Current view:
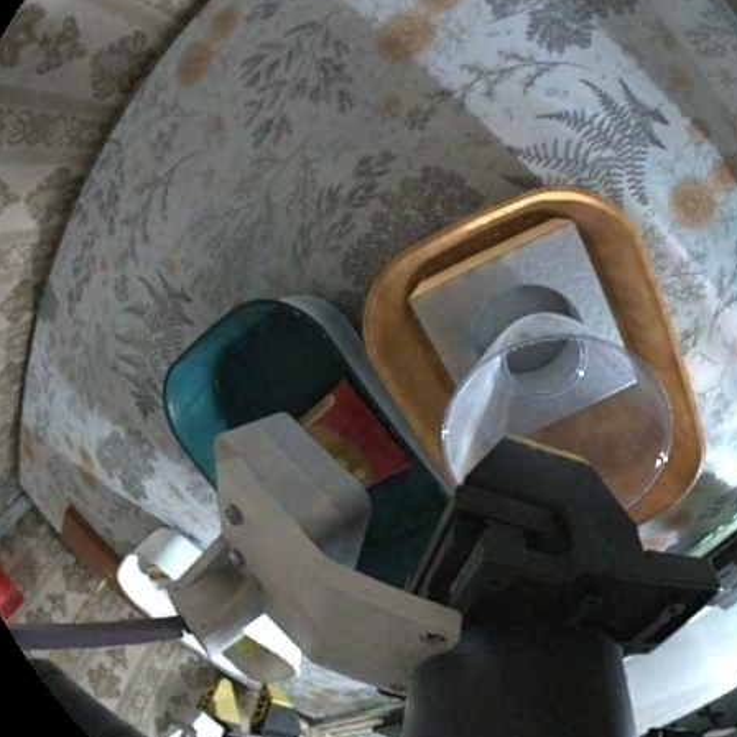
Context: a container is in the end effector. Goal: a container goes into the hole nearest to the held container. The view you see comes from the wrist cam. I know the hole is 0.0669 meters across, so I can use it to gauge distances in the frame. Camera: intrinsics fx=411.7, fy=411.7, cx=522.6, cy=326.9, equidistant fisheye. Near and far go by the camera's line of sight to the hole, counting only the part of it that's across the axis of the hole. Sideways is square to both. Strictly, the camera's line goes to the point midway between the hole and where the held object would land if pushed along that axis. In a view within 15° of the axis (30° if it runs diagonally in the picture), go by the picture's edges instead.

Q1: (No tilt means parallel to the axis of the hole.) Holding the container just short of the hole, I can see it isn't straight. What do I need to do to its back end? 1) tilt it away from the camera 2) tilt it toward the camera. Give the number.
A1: 1
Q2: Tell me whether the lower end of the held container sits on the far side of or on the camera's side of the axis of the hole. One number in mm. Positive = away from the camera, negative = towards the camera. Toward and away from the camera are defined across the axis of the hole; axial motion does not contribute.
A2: +9.7
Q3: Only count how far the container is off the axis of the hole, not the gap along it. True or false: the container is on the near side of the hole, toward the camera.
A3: False
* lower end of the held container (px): (543, 356)
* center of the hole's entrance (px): (527, 342)
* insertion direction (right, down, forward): [-0.11, -0.28, 0.95]
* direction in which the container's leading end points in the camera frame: [-0.01, -0.26, 0.97]
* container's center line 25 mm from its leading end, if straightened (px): (551, 373)
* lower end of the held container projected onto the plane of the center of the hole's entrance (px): (542, 353)
